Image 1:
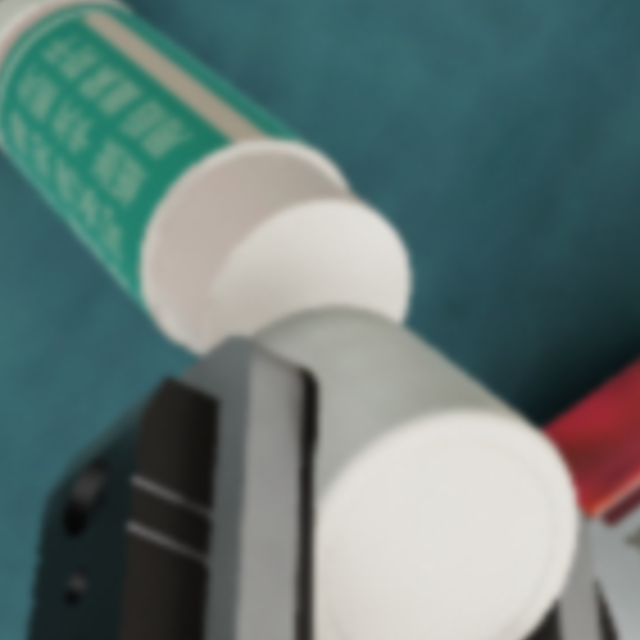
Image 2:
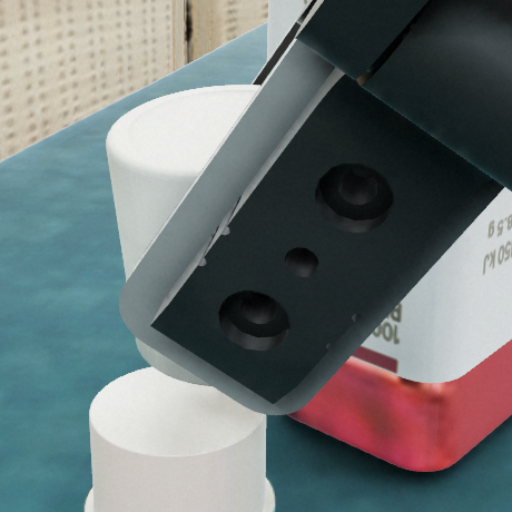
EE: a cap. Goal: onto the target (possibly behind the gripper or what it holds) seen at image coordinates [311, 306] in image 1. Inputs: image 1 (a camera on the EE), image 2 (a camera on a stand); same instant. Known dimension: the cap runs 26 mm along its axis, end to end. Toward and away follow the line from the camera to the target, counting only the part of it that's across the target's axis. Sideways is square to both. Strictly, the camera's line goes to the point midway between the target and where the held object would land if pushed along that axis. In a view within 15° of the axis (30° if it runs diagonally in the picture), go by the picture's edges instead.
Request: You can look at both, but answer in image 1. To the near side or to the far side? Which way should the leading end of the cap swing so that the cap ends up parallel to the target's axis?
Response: near side

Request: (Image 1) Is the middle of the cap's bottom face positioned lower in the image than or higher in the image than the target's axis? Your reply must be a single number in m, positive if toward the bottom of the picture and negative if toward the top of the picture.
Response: 0.0081
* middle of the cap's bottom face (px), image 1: [319, 435]
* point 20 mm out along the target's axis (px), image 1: [411, 399]
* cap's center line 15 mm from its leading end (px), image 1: [386, 502]
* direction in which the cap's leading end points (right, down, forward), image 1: [-0.42, -0.42, 0.81]
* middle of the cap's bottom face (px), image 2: [241, 324]
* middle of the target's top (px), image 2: [178, 404]
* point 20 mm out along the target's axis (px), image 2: [174, 258]
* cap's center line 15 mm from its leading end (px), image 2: [230, 212]
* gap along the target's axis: 0.0124 m
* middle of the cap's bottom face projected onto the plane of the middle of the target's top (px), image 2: [241, 414]
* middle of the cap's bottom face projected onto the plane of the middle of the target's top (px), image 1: [263, 376]
